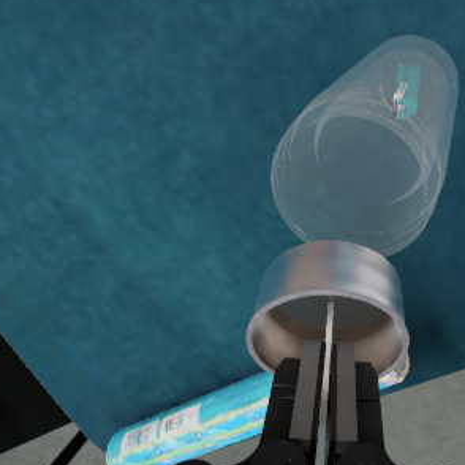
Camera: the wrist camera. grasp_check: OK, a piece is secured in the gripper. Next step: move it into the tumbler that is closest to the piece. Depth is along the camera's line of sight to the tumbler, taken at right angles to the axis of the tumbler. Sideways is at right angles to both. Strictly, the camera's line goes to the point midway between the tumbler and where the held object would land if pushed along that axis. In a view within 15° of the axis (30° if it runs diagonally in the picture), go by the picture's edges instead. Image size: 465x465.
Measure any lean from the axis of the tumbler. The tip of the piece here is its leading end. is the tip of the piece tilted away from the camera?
no
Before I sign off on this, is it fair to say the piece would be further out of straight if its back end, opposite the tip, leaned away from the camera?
Yes
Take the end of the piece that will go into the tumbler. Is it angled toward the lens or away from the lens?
Toward the lens
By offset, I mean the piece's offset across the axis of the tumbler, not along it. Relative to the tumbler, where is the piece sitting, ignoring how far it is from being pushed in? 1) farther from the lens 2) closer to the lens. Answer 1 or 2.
1
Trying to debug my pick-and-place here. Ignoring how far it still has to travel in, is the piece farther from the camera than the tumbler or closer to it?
Farther
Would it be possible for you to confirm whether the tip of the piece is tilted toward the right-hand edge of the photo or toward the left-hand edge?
It is tilted toward the left-hand edge.
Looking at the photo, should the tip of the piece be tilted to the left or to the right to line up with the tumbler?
To the right.
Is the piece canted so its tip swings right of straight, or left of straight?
Left
